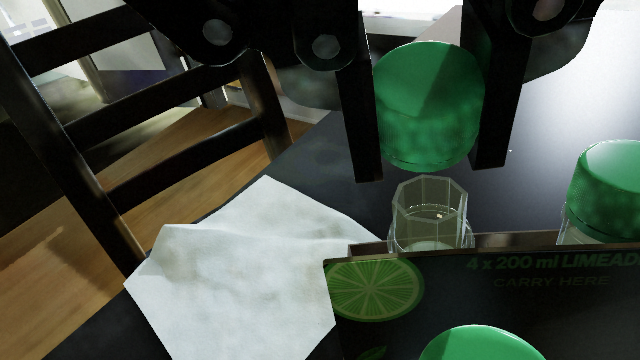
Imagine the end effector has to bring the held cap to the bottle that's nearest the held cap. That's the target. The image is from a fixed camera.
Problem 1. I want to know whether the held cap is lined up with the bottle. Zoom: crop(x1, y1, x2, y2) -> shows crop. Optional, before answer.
crop(290, 20, 560, 290)
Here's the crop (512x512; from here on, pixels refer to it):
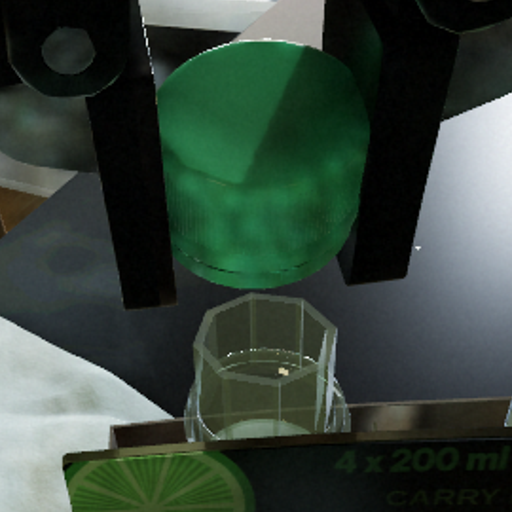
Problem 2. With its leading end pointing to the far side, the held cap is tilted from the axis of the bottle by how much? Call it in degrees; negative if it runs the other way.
17
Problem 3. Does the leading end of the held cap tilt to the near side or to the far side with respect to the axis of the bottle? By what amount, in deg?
far side, 17 deg
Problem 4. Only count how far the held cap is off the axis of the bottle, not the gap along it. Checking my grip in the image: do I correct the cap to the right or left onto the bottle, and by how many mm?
Right, 1.3 mm
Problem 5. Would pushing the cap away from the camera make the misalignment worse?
Yes
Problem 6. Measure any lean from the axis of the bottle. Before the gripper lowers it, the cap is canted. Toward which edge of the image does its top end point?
Right
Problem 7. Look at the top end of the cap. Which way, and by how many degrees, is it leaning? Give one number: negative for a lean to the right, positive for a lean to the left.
-2°
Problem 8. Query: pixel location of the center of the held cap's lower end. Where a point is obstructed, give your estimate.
(252, 211)
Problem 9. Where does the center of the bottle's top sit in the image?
(264, 336)
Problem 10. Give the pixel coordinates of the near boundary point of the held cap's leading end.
(252, 290)
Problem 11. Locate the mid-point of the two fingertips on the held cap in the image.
(249, 247)
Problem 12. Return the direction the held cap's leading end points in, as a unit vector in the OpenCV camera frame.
[0.18, 0.54, 0.82]
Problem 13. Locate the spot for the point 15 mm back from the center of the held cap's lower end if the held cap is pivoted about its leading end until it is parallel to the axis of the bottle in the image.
(250, 107)
